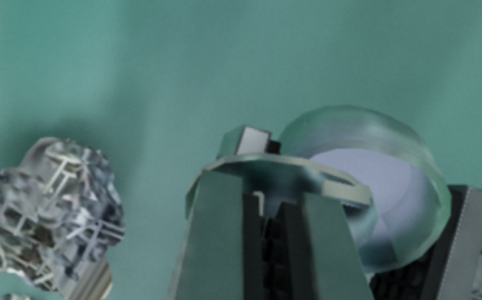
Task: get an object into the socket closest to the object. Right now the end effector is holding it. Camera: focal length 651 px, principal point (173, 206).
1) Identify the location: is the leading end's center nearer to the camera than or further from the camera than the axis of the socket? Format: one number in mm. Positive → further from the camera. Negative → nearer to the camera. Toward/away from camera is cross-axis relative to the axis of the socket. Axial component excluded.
-13

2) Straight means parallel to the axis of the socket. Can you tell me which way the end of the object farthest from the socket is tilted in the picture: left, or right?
Left

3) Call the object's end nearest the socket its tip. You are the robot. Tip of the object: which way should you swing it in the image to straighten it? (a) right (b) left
b

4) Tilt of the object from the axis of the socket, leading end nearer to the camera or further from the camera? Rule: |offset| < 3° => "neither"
nearer

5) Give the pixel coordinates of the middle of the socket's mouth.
(357, 210)

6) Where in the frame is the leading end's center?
(279, 210)

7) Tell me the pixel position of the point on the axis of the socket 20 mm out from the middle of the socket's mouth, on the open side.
(381, 298)

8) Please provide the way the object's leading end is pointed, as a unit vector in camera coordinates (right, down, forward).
[0.14, -0.77, 0.62]

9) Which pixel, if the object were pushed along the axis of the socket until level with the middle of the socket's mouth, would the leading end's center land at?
(273, 153)

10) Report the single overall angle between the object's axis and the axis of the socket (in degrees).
18°
